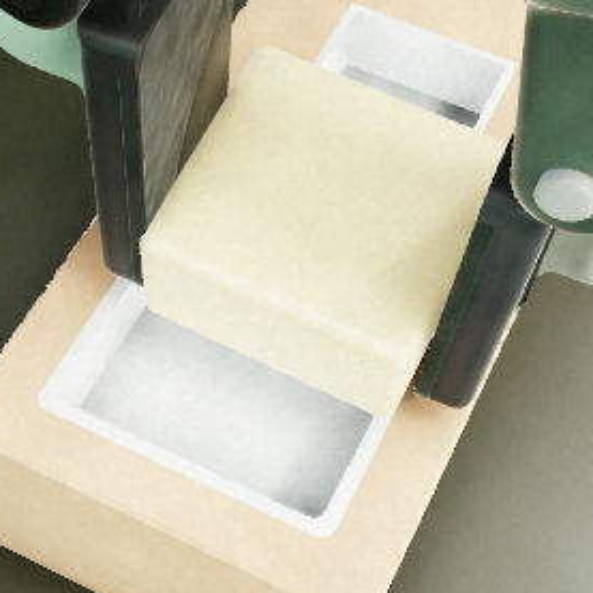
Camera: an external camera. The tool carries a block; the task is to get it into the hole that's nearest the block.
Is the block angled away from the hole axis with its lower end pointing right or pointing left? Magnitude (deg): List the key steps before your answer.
Lower end at x=317, y=265
10 mm back along its center line: x=325, y=221
If it were straight, that would be at x=329, y=210
The difference has a component of 2.2 px left
At about 8.93 px/mm, that's 2.2 / 8.93 = 0.2 mm
Its tail end leans asin(0.2 / 10) = 1° that way, so its lower end points right
Answer: 1° right

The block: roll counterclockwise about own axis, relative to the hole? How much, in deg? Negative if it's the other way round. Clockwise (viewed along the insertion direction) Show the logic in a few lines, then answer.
Across its lower end, its midline runs from x=199, y=212 to x=441, y=320
Matched to the hole, that would run from x=198, y=213 to x=442, y=319
So it's rolled about 1° clockwise
Answer: -1

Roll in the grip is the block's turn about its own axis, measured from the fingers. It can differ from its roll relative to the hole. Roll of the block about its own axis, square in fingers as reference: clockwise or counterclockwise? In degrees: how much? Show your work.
Across its lower end, its midline runs from x=199, y=212 to x=441, y=320
Square in the fingers, that would run from x=197, y=215 to x=443, y=316
So it's rolled about 2° clockwise
Answer: 2° clockwise

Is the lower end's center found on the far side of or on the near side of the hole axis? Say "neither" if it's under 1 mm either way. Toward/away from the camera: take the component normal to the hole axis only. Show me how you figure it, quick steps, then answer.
Lower end at x=317, y=265, hole at x=244, y=356
Gap along the axis ≈ 2.7 mm
Pushed straight in, it lands at x=314, y=278
Its miss has a component of 88.1 px to the far side
Scale that way ≈ 6.84 px/mm
Offset = 88.1 / 6.84 = 12.9 mm
Answer: far side

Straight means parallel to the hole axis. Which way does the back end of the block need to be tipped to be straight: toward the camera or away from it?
The back end needs to be tipped away from the camera.

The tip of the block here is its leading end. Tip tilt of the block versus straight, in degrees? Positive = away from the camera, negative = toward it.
+9°

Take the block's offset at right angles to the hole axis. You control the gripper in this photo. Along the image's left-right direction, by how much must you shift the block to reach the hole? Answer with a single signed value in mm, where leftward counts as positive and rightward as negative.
+6.5 mm

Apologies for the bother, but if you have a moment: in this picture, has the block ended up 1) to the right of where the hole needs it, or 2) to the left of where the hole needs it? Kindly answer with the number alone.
1

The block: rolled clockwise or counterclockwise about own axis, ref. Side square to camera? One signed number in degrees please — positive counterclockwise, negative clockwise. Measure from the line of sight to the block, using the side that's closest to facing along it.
-17

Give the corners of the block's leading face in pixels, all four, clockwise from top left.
x=254, y=120, x=491, y=221, x=387, y=425, x=140, y=310

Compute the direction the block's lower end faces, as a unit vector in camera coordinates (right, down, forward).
[0.04, 0.35, 0.94]

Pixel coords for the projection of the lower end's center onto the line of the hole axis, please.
x=246, y=343
